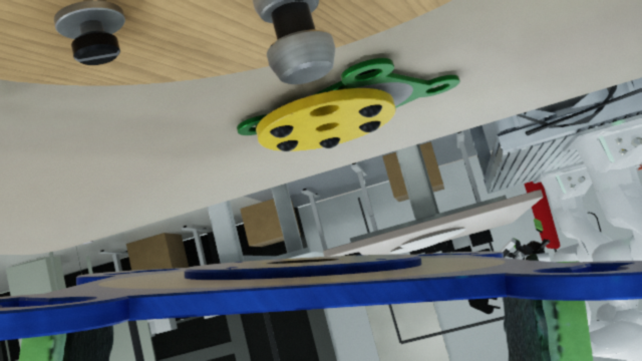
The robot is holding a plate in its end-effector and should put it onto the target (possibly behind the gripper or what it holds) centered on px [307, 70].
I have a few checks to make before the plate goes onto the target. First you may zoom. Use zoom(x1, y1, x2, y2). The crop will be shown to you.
zoom(140, 11, 490, 361)
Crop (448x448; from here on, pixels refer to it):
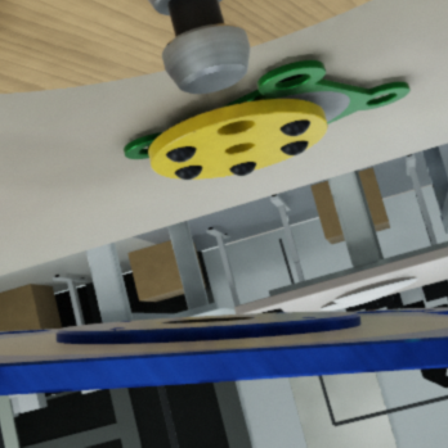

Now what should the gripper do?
Swing the plate's tail end 12 degrees right and 5 degrees to the near side, pivoting on its leading end. Shift the plate 9 mm right and 9 mm to the near side. Then slide it straight on.

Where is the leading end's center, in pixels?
(208, 318)

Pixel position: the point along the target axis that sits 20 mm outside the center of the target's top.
(251, 216)

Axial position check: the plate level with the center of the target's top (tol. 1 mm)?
no

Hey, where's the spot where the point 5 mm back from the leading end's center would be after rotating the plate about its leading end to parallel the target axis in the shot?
(217, 353)

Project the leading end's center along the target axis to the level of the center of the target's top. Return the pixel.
(156, 112)
